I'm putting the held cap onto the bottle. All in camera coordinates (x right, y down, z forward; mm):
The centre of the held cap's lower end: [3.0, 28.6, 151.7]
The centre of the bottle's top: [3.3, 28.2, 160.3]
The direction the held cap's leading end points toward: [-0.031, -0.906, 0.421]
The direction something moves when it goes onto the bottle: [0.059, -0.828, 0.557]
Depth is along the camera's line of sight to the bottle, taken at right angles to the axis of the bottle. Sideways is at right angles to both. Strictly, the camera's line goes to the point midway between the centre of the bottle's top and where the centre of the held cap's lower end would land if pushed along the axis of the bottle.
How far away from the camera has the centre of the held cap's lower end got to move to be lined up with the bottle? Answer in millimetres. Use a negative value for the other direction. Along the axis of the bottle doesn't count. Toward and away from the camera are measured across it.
+7.0
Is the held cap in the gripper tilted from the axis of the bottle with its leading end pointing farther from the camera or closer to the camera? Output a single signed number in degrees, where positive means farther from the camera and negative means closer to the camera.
-9.0
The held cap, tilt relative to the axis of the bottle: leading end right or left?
left
